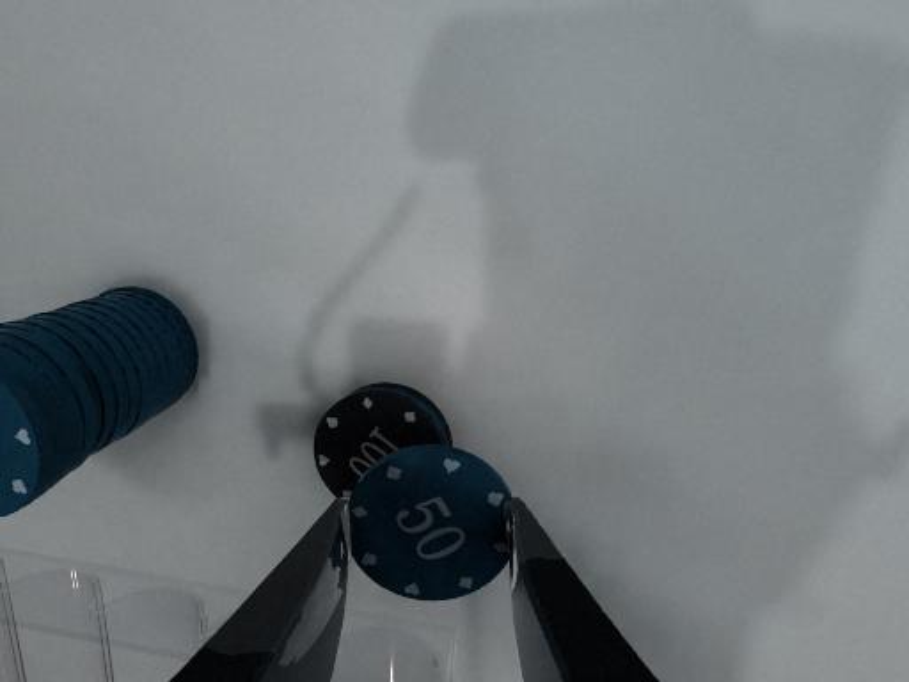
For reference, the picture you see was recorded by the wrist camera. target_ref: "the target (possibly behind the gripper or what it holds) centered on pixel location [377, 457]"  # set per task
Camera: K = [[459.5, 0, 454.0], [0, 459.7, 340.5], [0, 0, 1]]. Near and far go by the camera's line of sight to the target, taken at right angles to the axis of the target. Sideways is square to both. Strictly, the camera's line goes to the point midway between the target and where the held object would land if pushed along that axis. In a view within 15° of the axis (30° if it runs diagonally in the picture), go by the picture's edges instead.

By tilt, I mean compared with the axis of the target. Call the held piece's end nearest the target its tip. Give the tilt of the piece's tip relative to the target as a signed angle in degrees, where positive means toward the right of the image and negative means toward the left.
-8°
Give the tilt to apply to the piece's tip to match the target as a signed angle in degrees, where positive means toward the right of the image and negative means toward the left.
+8°
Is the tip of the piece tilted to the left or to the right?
The tip is tilted to the left.
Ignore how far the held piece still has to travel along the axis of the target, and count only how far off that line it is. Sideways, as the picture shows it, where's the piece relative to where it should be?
Too far right
